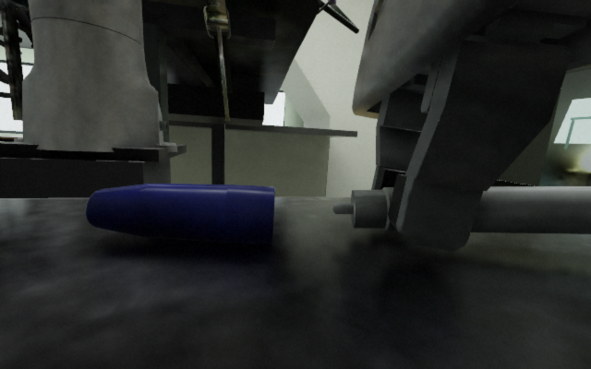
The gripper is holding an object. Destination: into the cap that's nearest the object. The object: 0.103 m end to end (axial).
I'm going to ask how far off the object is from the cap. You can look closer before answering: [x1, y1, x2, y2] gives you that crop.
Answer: [230, 110, 420, 300]
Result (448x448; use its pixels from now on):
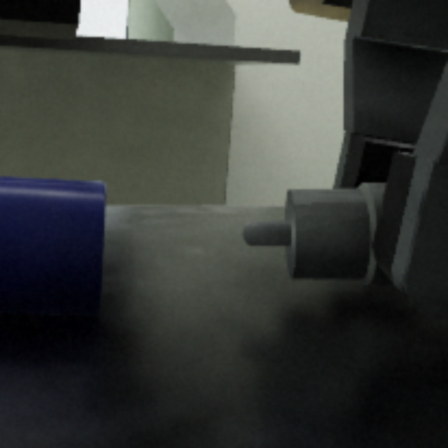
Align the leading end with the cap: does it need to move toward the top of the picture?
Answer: no
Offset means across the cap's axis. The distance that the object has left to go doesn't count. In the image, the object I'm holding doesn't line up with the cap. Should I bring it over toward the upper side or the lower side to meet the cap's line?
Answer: lower
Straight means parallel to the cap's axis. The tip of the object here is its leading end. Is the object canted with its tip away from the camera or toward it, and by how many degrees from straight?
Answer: Tip away from the camera, 11°
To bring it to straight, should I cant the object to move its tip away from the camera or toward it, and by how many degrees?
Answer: Tip toward the camera, 11°
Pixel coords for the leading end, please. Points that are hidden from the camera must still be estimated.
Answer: x=242, y=233
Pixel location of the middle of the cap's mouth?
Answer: x=103, y=247
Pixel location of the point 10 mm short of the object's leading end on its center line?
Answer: x=307, y=233
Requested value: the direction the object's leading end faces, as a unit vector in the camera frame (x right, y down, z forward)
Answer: [-0.99, 0.01, 0.10]
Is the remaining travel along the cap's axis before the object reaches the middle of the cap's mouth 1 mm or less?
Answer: no
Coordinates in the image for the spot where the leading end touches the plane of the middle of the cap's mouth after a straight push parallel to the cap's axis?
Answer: x=104, y=227
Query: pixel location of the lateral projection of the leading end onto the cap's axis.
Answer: x=258, y=253
